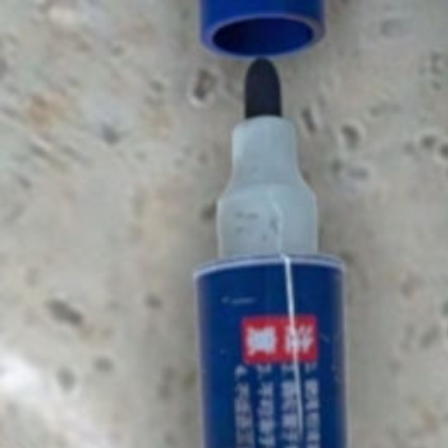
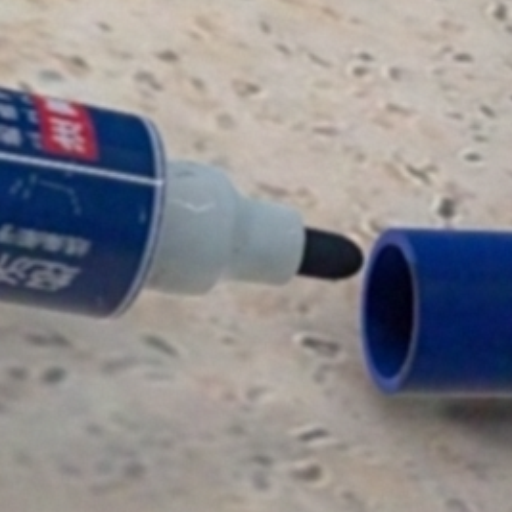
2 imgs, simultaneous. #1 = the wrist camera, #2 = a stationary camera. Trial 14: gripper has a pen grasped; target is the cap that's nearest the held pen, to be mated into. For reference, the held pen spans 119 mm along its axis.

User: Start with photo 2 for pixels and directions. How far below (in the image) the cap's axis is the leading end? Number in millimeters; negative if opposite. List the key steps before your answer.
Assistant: Leading end at (363, 262), cap at (388, 311)
Gap along the axis ≈ 3.6 mm
Pushed straight in, it lands at (399, 263)
Its miss has a component of 48.2 px up in the image
Scale that way ≈ 10.91 px/mm
Offset = 48.2 / 10.91 = 4.4 mm
So: -4.4
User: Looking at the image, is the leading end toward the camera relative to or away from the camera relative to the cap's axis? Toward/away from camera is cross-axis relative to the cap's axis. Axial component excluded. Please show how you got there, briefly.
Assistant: Photo 2: leading end at (363, 262), cap at (388, 311)
Photo 1: leading end at (261, 58), cap at (262, 38)
Let g be the gap along the axis, d the offset away from photo 2's camera, and s the offset downward in photo 2
s ≈ -4.4 mm
In photo 2 it looks 2.4 mm out along the axis: 0.93 g + 0.36 d = 2.4
In photo 1 it looks -0.3 mm across the axis (right is positive): -0.85 d + 0.53 s = -0.3
Solving: g = 3.5 mm, d = -2.4 mm
So: toward
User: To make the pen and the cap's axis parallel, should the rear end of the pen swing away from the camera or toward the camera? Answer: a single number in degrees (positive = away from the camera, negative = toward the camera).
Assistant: 6
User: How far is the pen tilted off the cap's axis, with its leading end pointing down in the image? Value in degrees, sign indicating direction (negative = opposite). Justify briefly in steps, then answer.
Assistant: Leading end at (363, 262)
30 mm back along its center line: (59, 207)
If it were straight, that would be at (45, 253)
The difference has a component of 46.5 px up in the image
At about 11.37 px/mm, that's 46.5 / 11.37 = 4.1 mm
Its rear end leans asin(4.1 / 30) = 8° that way, so its leading end points down in the image
So: 8
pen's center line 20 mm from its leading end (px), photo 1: (267, 237)
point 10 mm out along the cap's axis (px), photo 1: (265, 130)
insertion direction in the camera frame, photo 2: [0.95, 0.02, 0.31]
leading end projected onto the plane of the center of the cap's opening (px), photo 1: (260, 21)
